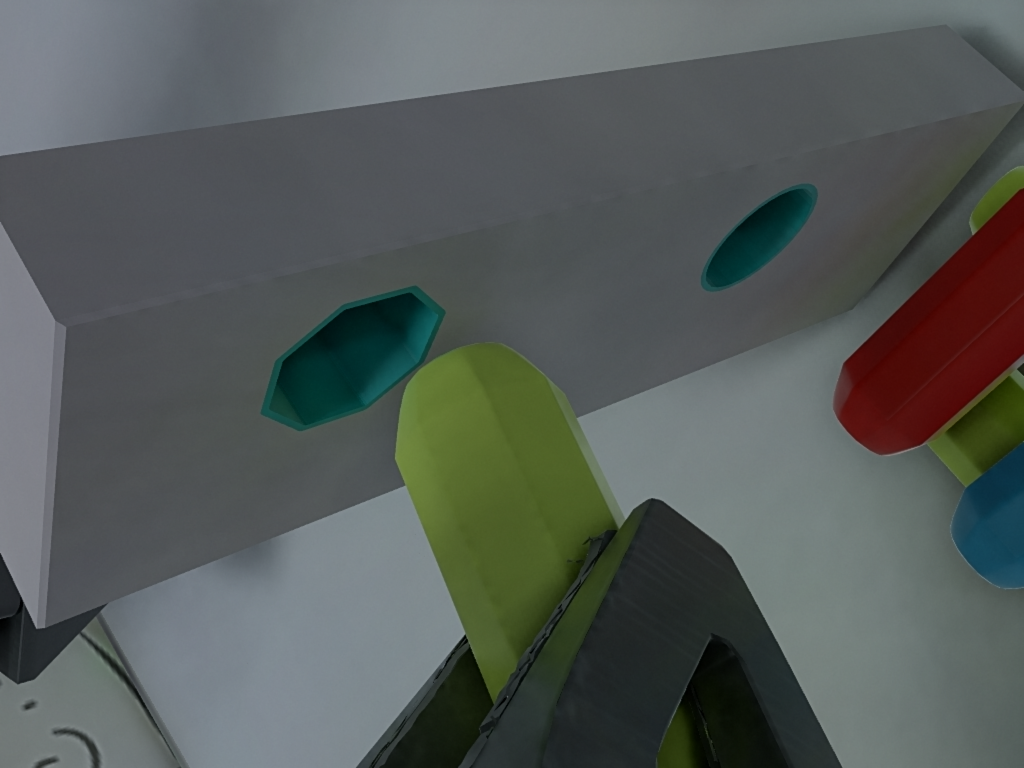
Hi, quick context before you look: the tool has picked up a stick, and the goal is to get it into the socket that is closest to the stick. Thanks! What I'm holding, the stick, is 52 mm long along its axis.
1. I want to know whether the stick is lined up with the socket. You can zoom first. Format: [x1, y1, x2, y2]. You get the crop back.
[40, 148, 660, 768]
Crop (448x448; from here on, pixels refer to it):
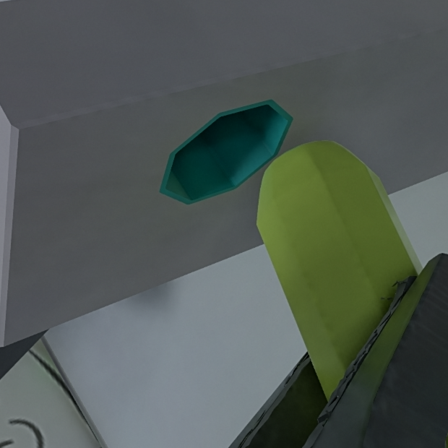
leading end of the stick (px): (302,162)
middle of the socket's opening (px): (228,154)
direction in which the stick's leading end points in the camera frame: [-0.39, -0.84, 0.38]
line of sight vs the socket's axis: 62 degrees
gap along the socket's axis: 4.9 mm
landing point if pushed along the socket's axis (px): (285,139)
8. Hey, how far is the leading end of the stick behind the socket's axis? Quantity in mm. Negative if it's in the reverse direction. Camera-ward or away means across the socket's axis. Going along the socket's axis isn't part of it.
6.9
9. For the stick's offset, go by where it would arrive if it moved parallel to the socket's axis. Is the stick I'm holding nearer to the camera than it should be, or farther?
It's farther than it should be.
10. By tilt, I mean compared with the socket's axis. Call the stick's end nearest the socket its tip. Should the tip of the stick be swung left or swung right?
It should be swung left.
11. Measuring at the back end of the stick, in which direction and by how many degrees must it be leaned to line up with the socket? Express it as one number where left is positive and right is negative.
-11°
